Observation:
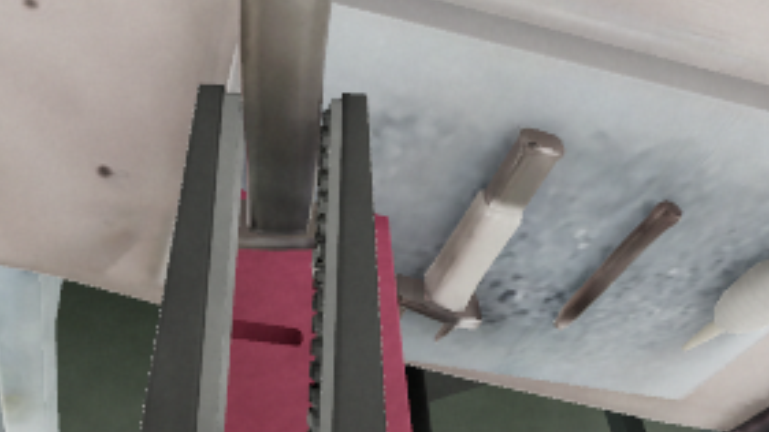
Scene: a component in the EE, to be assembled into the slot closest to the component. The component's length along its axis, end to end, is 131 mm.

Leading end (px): (272,277)
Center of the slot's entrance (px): (259,332)
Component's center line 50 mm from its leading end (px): (274,179)
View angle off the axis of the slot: 33°
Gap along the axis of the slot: 44 mm
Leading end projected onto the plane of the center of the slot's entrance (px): (242,355)
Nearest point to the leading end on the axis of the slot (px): (291,254)
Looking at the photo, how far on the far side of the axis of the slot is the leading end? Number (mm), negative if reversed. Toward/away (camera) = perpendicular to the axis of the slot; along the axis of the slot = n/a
-10
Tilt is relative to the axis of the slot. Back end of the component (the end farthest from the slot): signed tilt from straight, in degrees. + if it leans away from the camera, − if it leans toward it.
-14°
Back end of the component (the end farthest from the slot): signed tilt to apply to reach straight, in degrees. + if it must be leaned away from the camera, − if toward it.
14°
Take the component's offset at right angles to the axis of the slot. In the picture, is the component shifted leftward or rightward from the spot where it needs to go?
It's shifted leftward.
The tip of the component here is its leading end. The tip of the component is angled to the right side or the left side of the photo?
It is angled to the right side.
